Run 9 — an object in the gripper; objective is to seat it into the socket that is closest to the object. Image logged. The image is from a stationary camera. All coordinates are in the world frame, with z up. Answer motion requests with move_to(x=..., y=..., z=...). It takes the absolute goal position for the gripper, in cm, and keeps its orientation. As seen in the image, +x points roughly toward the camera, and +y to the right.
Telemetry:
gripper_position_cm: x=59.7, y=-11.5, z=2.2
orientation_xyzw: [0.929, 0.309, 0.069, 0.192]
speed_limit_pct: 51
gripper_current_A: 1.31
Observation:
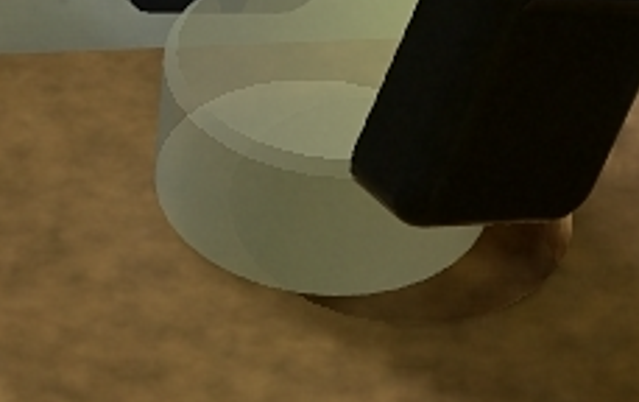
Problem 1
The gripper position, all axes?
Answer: x=59.7, y=-11.5, z=2.2
